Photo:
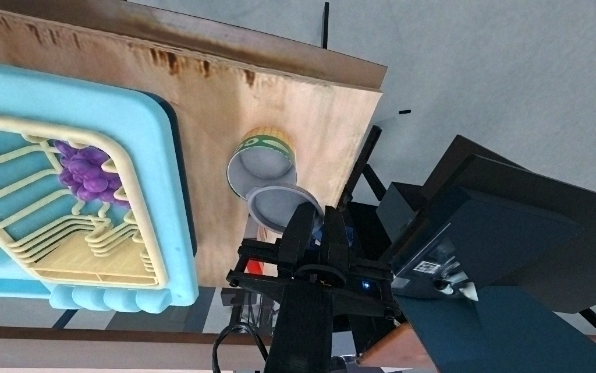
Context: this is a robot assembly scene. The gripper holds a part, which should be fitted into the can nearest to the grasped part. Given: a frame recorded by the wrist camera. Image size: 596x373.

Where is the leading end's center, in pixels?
(287, 206)
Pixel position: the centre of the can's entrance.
(262, 177)
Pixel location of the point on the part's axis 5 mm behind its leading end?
(285, 211)
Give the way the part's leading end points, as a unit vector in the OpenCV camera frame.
[0.19, -0.70, 0.69]
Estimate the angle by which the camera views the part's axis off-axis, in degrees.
52.8
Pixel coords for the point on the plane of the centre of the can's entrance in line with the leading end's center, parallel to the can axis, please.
(287, 187)
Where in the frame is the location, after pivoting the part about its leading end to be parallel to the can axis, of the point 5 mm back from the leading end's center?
(287, 210)
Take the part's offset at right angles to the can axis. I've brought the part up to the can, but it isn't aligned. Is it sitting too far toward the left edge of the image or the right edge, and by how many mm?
The right edge, 24.6 mm
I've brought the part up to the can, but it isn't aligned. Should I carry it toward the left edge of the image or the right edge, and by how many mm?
The left edge, 24.6 mm
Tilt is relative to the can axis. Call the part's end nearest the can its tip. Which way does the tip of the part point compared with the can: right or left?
Right
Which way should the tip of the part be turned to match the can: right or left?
Left
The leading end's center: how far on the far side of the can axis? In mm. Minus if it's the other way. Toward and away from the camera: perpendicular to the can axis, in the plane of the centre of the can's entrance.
7.4
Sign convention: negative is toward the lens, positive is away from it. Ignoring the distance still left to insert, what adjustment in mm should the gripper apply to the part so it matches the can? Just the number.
-7.4
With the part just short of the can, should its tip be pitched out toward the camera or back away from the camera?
Back away from the camera
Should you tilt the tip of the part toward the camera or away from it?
away
